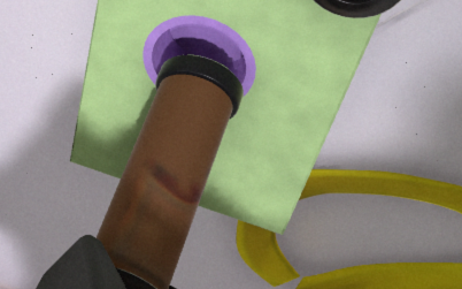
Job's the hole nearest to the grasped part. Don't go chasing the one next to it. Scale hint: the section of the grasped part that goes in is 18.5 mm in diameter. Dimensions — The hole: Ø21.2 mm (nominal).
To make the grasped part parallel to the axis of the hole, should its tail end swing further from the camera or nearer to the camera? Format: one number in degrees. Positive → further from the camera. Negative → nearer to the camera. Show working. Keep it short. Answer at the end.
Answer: If it were straight, the grasped part would be seen about 39° from end-on
It's seen about 56° from end-on
Its tail end leans 56 - 39 = 17° further from the camera, so its leading end points nearer to the camera
Final answer: -17
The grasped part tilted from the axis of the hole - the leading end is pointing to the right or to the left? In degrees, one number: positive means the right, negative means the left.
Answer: 1
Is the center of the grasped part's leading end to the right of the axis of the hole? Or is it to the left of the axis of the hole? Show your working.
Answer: Leading end at (202, 80), hole at (198, 63)
Gap along the axis ≈ 5.3 mm
Pushed straight in, it lands at (207, 66)
Its miss has a component of 9.7 px to the right
Scale that way ≈ 4.55 px/mm
Offset = 9.7 / 4.55 = 2.1 mm
Final answer: right
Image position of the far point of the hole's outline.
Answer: (185, 98)
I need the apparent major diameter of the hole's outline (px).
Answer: 97 px
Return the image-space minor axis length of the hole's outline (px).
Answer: 75 px
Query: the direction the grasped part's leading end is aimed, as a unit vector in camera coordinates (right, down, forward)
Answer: [0.37, -0.77, 0.52]
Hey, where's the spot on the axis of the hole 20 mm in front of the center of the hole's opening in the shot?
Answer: (176, 120)
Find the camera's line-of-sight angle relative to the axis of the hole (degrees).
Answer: 38°
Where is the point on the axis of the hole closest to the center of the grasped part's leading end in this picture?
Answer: (192, 78)
